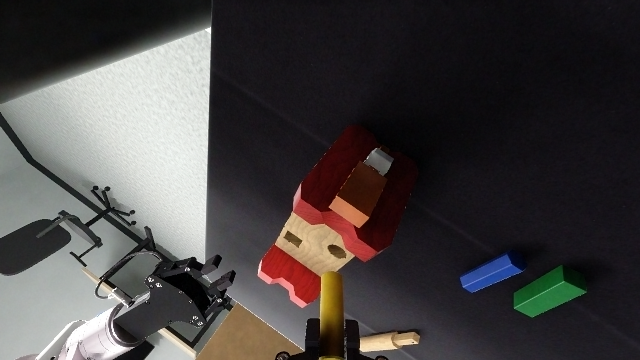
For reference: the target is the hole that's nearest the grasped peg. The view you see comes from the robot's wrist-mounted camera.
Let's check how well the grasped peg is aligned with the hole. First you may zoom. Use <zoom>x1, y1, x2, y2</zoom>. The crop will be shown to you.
<zoom>250, 180, 400, 330</zoom>
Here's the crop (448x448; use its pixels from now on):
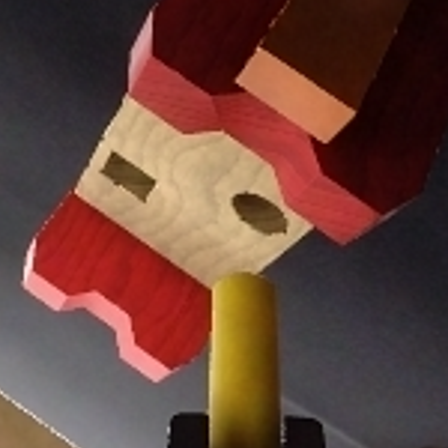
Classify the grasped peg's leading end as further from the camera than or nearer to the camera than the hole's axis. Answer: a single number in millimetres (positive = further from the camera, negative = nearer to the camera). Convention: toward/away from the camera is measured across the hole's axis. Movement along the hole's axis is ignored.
-1
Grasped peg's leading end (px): (245, 287)
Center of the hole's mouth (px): (259, 214)
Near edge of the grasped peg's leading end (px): (252, 271)
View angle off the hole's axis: 60°
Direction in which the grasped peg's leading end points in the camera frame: [0.04, -0.67, 0.74]
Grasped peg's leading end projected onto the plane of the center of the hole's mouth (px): (278, 222)
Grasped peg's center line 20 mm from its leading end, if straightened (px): (207, 360)
